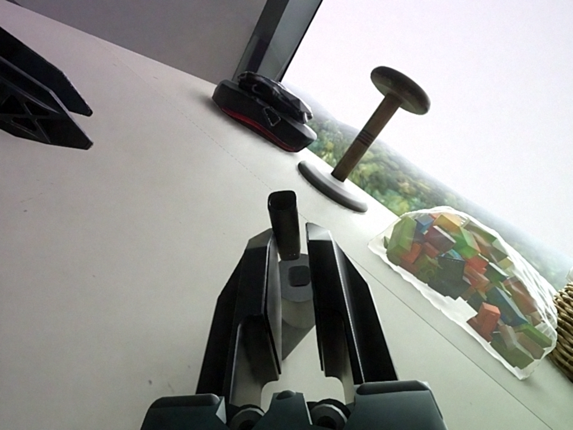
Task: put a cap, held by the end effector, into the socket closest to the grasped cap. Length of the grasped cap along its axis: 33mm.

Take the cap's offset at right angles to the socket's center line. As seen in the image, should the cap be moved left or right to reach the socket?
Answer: Right
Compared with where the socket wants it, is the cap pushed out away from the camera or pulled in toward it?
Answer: Pushed out
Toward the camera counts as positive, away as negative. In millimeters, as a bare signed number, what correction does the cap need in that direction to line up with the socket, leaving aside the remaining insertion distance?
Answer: 2.7
